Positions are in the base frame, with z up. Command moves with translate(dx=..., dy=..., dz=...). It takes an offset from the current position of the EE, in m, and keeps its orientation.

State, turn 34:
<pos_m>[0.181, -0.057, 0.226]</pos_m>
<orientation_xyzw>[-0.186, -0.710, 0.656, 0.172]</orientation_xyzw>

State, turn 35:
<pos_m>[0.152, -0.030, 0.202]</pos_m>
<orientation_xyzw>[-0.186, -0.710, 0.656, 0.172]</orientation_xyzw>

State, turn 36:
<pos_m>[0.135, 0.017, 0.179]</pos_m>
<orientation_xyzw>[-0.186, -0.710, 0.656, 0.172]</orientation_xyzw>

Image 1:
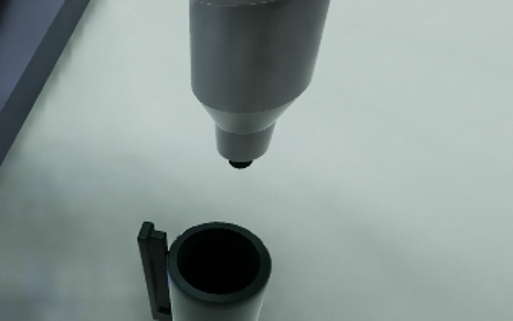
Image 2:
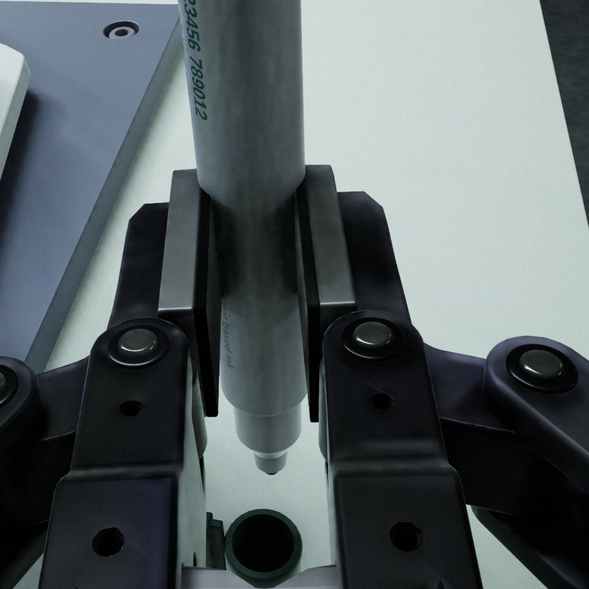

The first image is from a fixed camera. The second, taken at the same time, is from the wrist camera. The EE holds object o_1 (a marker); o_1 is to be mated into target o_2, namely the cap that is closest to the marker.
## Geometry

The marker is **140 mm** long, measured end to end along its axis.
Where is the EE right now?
[0.135, 0.017, 0.179]

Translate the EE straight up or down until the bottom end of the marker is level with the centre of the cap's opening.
translate(dx=0.000, dy=0.000, dz=-0.017)

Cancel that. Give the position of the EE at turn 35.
[0.152, -0.030, 0.202]
